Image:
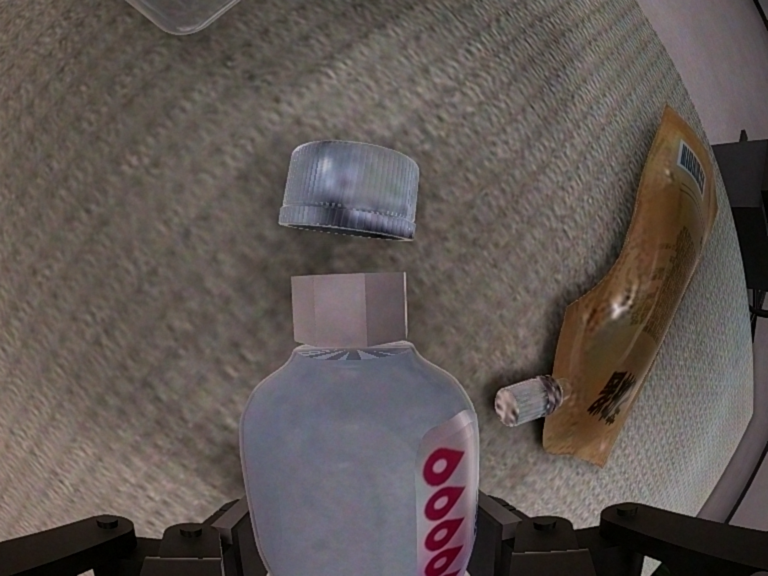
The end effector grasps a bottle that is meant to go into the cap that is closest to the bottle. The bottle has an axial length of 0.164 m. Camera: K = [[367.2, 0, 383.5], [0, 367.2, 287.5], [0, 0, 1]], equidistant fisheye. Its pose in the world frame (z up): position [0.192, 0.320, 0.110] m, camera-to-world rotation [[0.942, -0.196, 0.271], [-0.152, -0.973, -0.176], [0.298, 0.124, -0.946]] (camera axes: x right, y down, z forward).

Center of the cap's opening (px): (346, 231)
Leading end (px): (350, 273)
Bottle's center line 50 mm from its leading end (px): (360, 480)
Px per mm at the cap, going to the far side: 0.2
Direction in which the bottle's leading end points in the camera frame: [-0.03, -1.00, -0.04]
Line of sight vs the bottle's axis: 90°
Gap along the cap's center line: 9.1 mm
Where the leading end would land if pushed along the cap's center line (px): (355, 232)
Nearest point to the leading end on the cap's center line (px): (340, 271)
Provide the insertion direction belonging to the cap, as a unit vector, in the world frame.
[0.29, 0.96, 0.01]
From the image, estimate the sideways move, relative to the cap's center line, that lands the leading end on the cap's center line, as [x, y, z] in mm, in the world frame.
[-1.2, 0.4, -4.5]
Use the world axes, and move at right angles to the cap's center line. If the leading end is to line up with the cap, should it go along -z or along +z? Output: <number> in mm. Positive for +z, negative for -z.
-4.5
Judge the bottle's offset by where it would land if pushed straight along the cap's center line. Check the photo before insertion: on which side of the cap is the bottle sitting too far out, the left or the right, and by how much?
The right, 2.1 mm
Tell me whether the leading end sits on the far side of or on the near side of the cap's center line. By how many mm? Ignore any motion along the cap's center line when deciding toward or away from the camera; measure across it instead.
Unclear from this view: probably between 17.0 mm to the near side and 7.0 mm to the far side. A closer look or another angle would help.
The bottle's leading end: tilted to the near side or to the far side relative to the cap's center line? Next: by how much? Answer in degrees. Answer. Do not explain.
Far side, 5°
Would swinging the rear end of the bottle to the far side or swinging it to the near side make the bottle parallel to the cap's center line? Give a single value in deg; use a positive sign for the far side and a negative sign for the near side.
5
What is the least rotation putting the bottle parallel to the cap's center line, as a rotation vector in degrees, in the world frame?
[6, -2, -8]
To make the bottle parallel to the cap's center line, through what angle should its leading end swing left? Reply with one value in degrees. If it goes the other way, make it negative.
-9
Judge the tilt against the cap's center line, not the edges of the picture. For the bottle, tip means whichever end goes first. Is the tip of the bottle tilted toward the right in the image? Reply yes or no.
no
